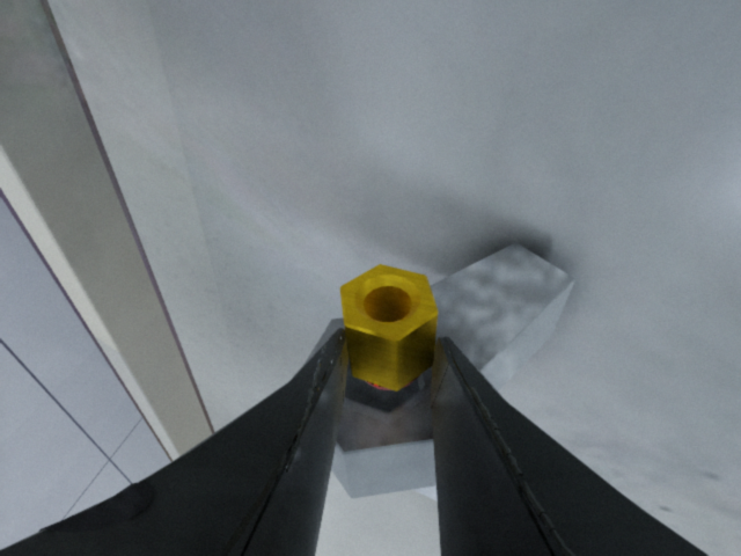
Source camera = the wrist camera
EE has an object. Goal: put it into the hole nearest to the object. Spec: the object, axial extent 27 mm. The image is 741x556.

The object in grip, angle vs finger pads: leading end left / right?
Right
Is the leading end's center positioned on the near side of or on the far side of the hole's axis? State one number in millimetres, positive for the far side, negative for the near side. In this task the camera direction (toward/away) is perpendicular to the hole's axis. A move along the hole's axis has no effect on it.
-1.9
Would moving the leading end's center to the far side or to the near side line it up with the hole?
Far side
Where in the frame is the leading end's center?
[389, 362]
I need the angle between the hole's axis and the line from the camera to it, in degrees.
33°
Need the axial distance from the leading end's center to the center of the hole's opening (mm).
7.3 mm
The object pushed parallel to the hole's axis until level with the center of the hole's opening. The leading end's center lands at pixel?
[389, 376]
